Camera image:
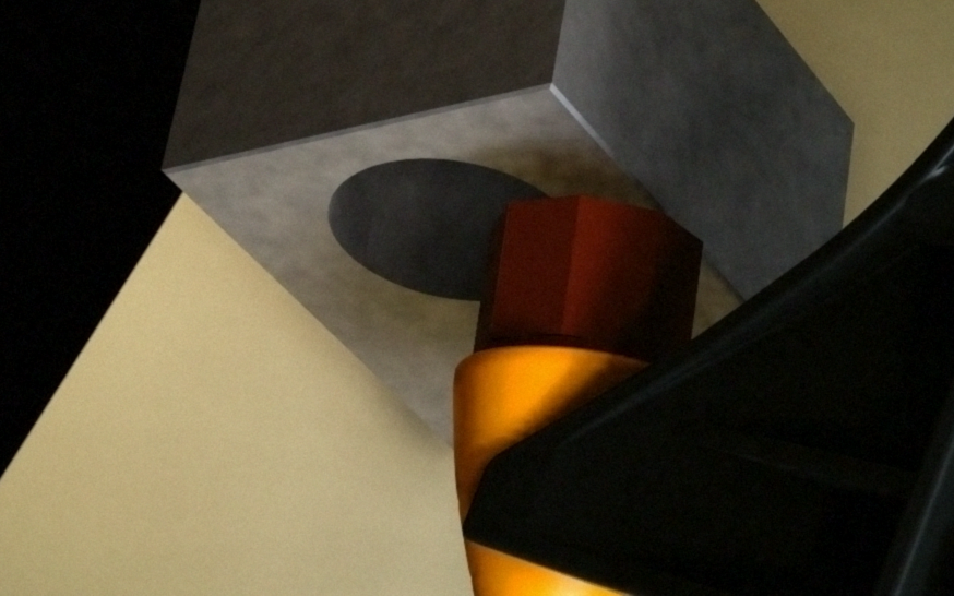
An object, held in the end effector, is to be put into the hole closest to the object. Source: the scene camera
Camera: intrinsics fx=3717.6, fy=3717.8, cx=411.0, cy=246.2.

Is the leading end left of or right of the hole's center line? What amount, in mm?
right, 21 mm
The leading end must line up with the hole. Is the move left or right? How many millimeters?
left, 21 mm
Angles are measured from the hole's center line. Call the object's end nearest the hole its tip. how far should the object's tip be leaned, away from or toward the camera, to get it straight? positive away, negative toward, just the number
+14°
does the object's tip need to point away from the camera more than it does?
yes
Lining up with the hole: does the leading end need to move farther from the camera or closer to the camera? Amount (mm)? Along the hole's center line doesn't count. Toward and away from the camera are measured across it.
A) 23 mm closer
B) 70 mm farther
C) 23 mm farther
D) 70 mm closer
C
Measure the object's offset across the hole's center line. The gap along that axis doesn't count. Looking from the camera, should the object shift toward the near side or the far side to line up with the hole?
Far side
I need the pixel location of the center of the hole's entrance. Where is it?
(454, 231)
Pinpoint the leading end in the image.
(596, 232)
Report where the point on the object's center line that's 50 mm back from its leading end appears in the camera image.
(556, 559)
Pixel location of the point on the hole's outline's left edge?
(327, 210)
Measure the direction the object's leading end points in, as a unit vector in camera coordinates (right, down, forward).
[0.13, -0.94, 0.31]
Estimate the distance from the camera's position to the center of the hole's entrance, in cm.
57.5 cm
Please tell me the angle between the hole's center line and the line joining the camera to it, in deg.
58°
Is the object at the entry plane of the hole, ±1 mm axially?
no
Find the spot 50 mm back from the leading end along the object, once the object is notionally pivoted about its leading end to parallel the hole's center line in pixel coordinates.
(550, 527)
